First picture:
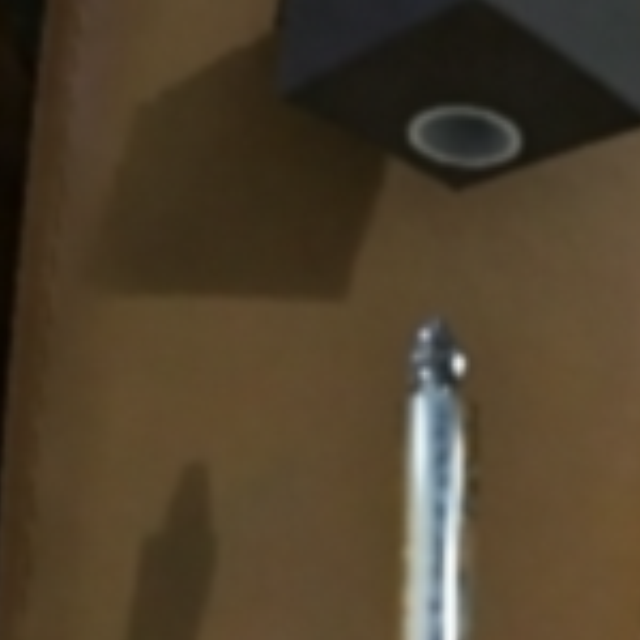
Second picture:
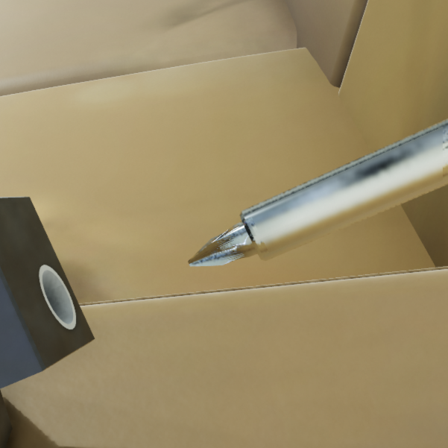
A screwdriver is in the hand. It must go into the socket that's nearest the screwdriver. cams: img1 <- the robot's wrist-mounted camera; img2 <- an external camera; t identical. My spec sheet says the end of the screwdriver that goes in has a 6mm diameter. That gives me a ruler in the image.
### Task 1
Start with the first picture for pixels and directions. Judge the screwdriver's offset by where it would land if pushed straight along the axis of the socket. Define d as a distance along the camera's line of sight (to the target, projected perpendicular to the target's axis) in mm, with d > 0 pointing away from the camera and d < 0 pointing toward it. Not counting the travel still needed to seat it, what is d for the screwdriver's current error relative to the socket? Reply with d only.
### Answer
3
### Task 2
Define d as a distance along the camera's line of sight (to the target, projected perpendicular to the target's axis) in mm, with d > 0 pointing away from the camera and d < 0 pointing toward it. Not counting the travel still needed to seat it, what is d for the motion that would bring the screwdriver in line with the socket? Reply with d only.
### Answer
-3
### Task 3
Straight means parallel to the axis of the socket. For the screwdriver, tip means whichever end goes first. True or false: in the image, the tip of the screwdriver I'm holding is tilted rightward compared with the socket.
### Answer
False
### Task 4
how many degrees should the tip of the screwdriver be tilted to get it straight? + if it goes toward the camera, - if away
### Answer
-4°
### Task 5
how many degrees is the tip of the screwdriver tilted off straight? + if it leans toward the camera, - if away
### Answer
+4°
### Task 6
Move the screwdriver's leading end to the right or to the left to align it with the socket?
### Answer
right
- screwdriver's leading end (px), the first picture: [435, 316]
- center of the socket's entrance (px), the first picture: [464, 137]
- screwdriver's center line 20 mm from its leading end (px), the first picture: [436, 476]
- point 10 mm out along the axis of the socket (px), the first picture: [463, 203]
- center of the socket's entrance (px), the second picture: [57, 296]
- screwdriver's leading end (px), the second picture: [189, 263]
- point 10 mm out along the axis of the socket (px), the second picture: [105, 275]
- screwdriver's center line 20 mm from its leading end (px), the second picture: [302, 214]
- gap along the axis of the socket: 24 mm
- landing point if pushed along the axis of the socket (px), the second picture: [68, 317]
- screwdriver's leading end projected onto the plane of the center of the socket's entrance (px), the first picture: [441, 149]
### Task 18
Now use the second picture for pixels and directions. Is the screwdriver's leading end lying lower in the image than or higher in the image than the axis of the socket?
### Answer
lower
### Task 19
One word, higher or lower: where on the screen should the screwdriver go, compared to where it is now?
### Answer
higher
